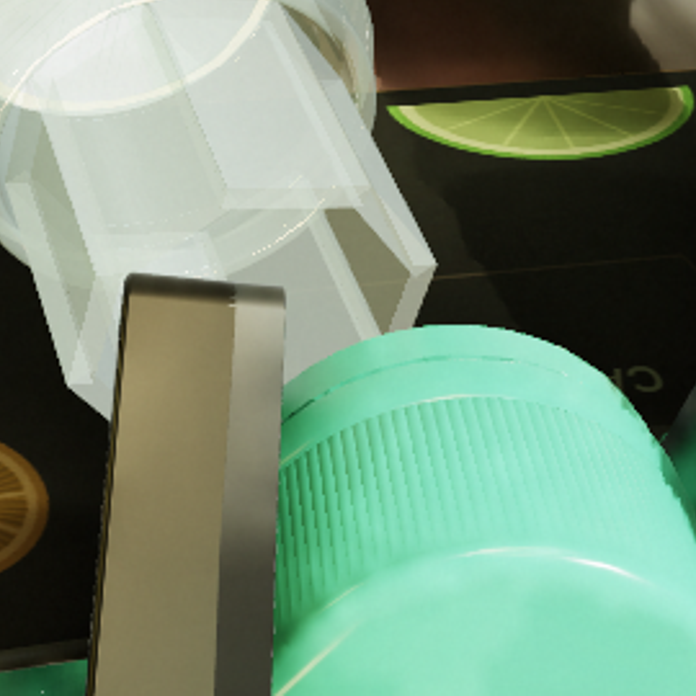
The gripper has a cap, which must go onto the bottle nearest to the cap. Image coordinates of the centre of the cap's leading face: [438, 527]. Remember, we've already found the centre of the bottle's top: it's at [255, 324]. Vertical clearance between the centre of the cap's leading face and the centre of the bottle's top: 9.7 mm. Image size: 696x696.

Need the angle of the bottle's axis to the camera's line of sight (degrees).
49.2°

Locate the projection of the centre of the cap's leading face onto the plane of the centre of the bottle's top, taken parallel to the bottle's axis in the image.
[377, 393]

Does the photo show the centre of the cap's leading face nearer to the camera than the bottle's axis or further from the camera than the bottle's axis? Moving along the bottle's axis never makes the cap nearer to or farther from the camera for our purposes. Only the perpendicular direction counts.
further

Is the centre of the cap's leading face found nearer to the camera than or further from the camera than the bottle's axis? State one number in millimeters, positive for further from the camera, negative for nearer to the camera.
9.6

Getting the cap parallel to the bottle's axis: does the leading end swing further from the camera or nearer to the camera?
nearer

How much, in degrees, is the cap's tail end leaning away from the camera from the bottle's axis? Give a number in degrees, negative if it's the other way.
-21.7

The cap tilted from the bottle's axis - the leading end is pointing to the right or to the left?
right

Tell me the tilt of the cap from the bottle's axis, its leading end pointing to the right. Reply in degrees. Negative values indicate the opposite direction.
7.4

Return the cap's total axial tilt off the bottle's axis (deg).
22.8°
